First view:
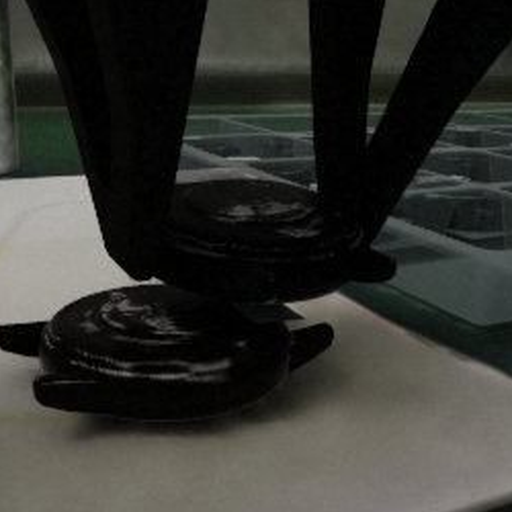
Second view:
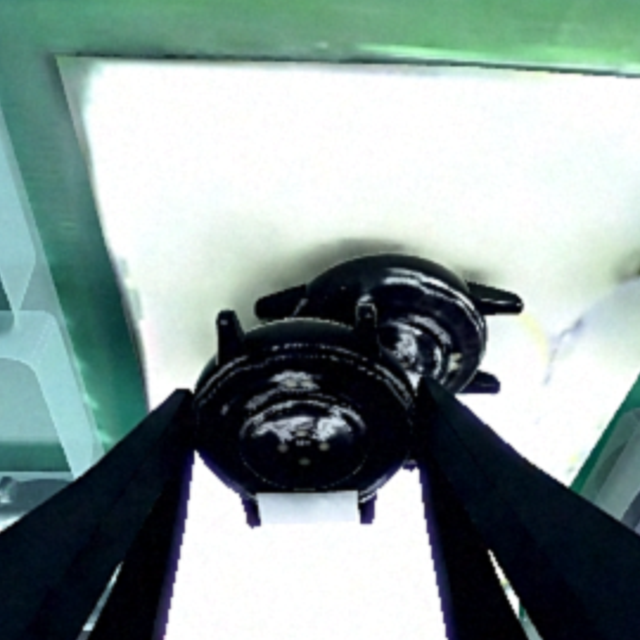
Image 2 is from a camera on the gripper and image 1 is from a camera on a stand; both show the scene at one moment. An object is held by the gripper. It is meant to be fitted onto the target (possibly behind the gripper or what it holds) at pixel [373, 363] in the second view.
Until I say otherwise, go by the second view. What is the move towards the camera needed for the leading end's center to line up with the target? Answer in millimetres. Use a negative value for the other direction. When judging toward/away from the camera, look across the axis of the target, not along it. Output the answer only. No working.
+3.4
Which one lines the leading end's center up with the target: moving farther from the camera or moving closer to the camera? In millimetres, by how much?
Closer, 3.4 mm
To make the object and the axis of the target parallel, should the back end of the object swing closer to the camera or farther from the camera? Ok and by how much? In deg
Farther, 7.1°
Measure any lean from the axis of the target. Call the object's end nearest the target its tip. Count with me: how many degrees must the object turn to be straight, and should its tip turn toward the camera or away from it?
7.1 degrees, toward the camera.
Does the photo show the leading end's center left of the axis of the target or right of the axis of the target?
Left
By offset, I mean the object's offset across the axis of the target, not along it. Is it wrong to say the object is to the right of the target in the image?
Yes
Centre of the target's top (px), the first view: [183, 309]
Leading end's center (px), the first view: [244, 259]
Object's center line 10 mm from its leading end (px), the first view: [249, 210]
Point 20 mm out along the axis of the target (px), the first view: [183, 200]
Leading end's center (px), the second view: [303, 402]
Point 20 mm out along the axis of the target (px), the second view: [386, 444]
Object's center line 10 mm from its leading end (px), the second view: [303, 439]
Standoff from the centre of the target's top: 6.3 mm
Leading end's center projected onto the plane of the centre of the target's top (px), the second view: [303, 379]
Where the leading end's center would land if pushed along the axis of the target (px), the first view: [243, 290]
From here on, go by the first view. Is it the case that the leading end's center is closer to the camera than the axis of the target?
No
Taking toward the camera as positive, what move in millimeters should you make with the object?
11.0 mm
